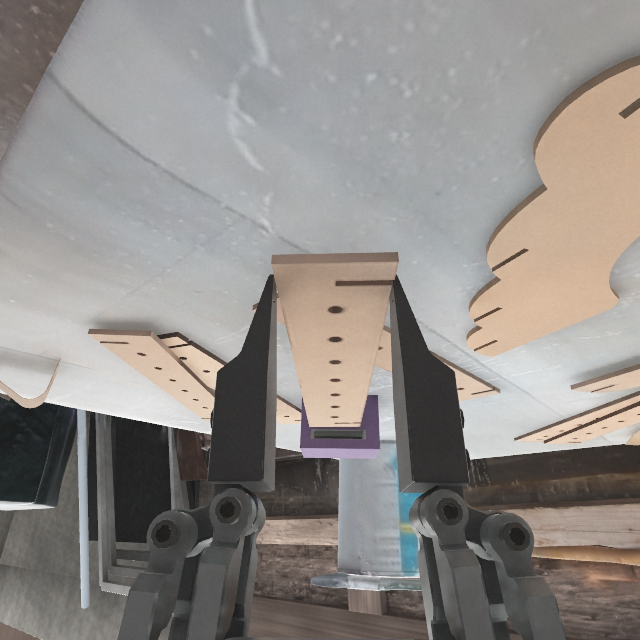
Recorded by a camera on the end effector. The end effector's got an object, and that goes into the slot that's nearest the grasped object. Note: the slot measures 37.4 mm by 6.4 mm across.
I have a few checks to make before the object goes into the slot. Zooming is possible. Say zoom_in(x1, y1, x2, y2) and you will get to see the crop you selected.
zoom_in(300, 350, 400, 450)
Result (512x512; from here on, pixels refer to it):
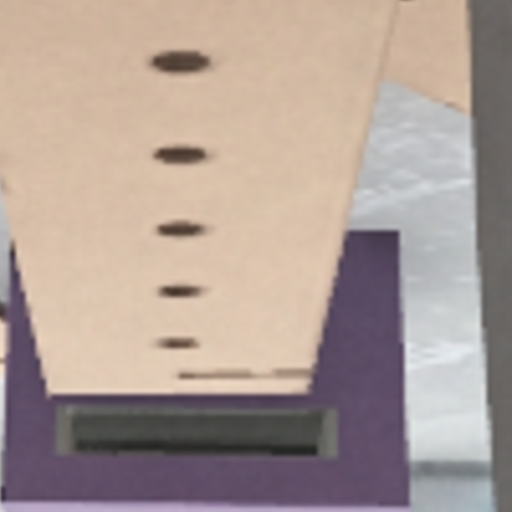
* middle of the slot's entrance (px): [196, 431]
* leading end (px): [177, 382]
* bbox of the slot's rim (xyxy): [66, 407, 326, 455]
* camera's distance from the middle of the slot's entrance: 33.6 cm
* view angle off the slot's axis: 12 degrees
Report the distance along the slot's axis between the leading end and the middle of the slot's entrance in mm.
Unclear when looking along the axis: about 7 to 42 mm. A side view would settle it.
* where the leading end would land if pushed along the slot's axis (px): [179, 434]
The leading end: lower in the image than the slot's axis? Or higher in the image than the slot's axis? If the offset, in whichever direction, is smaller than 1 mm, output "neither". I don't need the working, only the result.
neither
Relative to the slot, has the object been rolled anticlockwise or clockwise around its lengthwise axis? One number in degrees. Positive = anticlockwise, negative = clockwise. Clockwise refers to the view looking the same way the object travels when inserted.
1
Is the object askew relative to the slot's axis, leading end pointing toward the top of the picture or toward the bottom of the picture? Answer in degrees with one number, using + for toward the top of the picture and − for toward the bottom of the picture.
1
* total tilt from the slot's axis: 1 degree
